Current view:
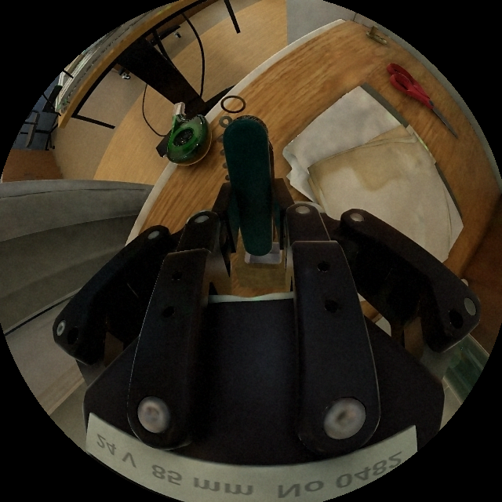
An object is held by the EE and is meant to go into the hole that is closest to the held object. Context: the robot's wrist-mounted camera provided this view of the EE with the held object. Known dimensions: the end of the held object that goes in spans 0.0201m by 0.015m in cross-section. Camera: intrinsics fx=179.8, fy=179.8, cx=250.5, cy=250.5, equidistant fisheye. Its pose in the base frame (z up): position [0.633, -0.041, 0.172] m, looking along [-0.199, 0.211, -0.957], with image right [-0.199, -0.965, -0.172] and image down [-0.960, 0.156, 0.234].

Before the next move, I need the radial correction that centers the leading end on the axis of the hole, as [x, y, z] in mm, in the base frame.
[-0.1, -2.9, -0.7]
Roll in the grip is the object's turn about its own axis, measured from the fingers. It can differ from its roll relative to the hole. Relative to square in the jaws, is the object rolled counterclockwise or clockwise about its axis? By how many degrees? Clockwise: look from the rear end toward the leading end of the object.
6° clockwise
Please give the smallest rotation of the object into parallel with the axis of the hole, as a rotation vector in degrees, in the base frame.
[1, 4, 0]
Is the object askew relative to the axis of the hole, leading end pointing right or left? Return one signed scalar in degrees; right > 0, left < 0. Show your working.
Leading end at (259, 249)
50 mm back along its center line: (252, 191)
If it were straight, that would be at (252, 188)
The difference has a component of 0.9 px left
At about 1.81 px/mm, that's 0.9 / 1.81 = 0.5 mm
Its rear end leans asin(0.5 / 50) = 1° that way, so its leading end points right
Answer: +1
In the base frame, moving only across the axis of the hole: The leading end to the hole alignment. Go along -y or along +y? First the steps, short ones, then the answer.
Move right ≈ 3.0 mm, along [-0.10, -0.99, -0.14]
Move farther from the camera ≈ 0.4 mm, along [0.57, 0.06, -0.82]
y: 3.0 × -0.99 + 0.4 × 0.06 = -2.9 mm
Answer: -y
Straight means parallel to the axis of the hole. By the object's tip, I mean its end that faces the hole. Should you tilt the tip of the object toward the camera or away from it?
toward
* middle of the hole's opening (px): (263, 252)
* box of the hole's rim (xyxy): [245, 242, 280, 263]
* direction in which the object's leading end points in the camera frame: [0.11, 0.62, 0.77]
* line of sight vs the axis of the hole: 43°
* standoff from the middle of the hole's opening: 4.1 mm
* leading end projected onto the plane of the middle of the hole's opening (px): (259, 253)
